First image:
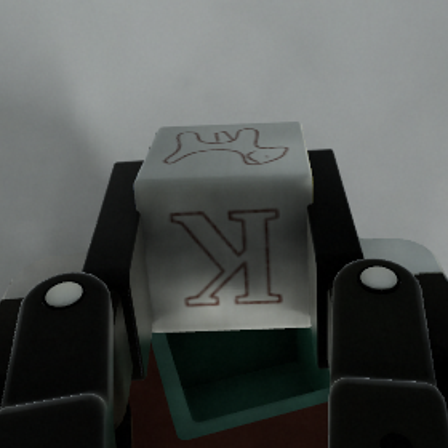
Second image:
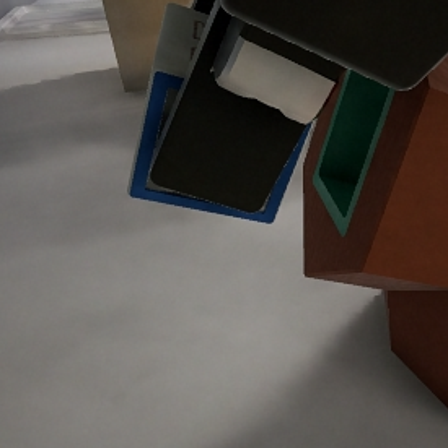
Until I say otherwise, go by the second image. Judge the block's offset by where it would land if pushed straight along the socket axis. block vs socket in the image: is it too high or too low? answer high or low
low
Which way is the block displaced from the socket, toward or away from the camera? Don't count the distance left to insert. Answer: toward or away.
toward
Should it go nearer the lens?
No
